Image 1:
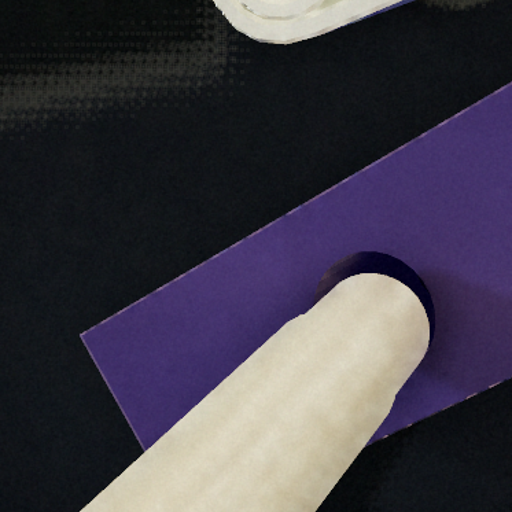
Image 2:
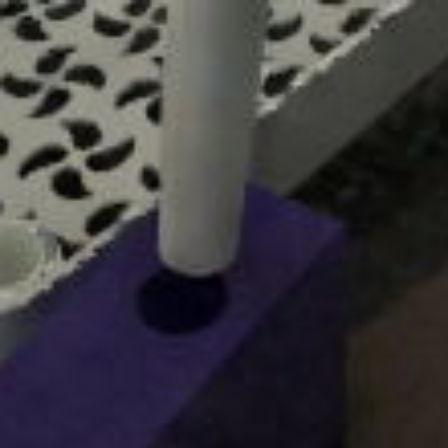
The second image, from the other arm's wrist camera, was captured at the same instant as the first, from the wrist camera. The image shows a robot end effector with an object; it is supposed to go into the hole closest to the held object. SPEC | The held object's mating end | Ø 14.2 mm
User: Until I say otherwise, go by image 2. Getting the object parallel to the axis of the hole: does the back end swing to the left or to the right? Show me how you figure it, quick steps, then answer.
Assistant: Leading end at (197, 250)
30 mm back along its center line: (209, 106)
If it were straight, that would be at (188, 104)
The difference has a component of 21.0 px to the right
At about 6.72 px/mm, that's 21.0 / 6.72 = 3.1 mm
Its back end leans asin(3.1 / 30) = 6° that way, so its leading end points to the left
=> left

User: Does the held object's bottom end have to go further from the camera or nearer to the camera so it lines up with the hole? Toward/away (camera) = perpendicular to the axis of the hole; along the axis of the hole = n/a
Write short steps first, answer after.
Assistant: Image 2: leading end at (197, 250), hole at (182, 298)
Image 1: leading end at (376, 325), hole at (373, 315)
Let g be the gap along the axis, d the offset away from image 2's camera, and s the offset to the right in image 2
s ≈ 3.0 mm
In image 2 it looks 7.2 mm out along the axis: 0.69 g + 0.72 d - 0.01 s = 7.2
In image 1 it looks 0.3 mm out along the axis: 0.44 g - 0.73 d - 0.53 s = 0.3
Solving: g = 8.1 mm, d = 2.3 mm
=> nearer

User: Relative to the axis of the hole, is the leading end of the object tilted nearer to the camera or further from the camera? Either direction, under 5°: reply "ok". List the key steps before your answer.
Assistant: Leading end at (197, 250)
30 mm back along its center line: (209, 106)
If it were straight, that would be at (188, 104)
The difference has a component of 3.1 px nearer to the camera
At about 4.14 px/mm, that's 3.1 / 4.14 = 0.7 mm
Its back end leans asin(0.7 / 30) = 1° that way, so its leading end points further from the camera
=> ok

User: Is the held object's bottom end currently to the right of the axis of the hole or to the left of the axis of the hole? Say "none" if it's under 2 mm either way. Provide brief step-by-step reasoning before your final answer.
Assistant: Leading end at (197, 250), hole at (182, 298)
Gap along the axis ≈ 8.1 mm
Pushed straight in, it lands at (200, 285)
Its miss has a component of 18.6 px to the right
Scale that way ≈ 6.18 px/mm
Offset = 18.6 / 6.18 = 3.0 mm
=> right

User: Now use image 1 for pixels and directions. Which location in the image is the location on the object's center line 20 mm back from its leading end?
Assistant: (321, 386)

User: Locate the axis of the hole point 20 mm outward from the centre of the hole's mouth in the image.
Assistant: (304, 360)

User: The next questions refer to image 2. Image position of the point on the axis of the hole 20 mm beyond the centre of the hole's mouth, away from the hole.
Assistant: (175, 206)

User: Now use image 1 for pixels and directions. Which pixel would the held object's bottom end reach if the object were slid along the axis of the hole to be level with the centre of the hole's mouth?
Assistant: (401, 308)
